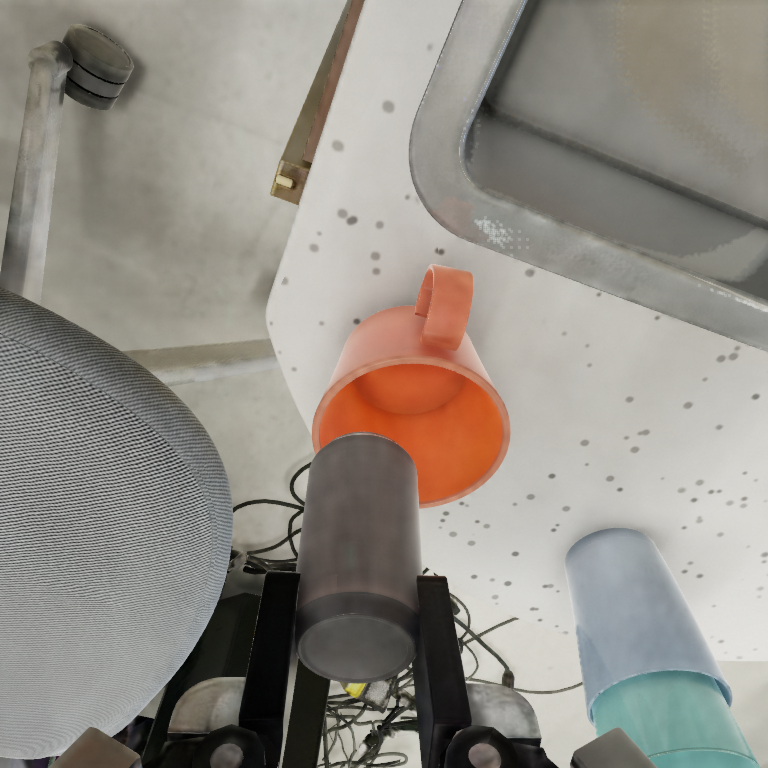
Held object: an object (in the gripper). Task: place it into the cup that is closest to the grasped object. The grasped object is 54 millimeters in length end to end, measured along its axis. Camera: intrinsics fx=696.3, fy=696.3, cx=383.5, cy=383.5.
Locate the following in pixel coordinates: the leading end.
[363, 466]
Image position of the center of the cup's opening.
[410, 440]
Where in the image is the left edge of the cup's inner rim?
[319, 439]
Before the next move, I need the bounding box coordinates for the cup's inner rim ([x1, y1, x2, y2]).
[319, 364, 502, 505]
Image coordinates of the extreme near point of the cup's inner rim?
[413, 364]
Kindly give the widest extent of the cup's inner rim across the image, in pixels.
183 px
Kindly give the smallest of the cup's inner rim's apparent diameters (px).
140 px
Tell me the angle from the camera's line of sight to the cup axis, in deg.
40.5°
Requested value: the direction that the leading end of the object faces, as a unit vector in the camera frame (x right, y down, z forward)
[0.00, -0.58, 0.81]
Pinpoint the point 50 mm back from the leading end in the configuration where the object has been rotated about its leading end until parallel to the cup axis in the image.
[355, 634]
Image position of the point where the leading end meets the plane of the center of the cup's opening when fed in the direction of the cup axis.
[365, 416]
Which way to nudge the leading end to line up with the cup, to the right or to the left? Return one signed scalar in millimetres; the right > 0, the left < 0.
13
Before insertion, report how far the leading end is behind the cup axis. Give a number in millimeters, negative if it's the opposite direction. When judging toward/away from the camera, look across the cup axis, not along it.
-9
